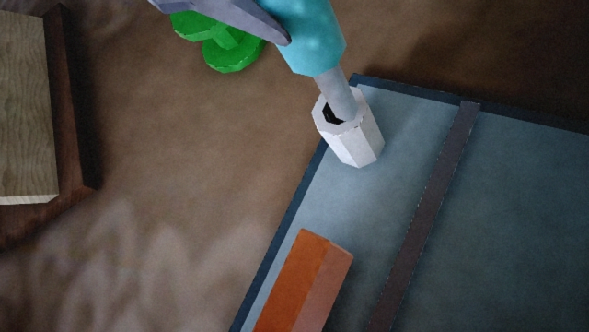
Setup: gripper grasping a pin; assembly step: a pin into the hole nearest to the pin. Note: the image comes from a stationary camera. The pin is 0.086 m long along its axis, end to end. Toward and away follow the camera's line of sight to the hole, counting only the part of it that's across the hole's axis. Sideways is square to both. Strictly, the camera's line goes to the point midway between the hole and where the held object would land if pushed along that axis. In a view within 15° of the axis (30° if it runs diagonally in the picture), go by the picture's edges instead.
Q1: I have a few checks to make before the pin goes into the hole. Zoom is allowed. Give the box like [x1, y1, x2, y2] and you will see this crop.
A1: [310, 70, 410, 170]
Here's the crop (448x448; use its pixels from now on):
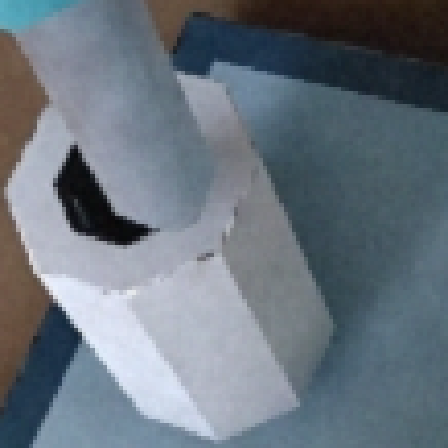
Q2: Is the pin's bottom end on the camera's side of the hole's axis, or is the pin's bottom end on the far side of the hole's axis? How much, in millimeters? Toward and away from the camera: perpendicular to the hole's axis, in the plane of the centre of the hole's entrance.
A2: Camera's side, 7.0 mm
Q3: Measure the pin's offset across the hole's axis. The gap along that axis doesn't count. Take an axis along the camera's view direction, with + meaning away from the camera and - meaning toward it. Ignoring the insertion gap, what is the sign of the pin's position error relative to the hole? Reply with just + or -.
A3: -
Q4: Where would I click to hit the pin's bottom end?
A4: (176, 206)
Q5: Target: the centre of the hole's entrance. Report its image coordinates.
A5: (128, 175)
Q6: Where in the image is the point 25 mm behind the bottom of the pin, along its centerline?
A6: (94, 45)
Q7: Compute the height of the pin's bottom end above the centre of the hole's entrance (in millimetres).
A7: 2.7 mm
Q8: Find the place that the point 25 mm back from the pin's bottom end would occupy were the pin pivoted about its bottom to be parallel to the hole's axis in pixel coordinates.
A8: (88, 47)
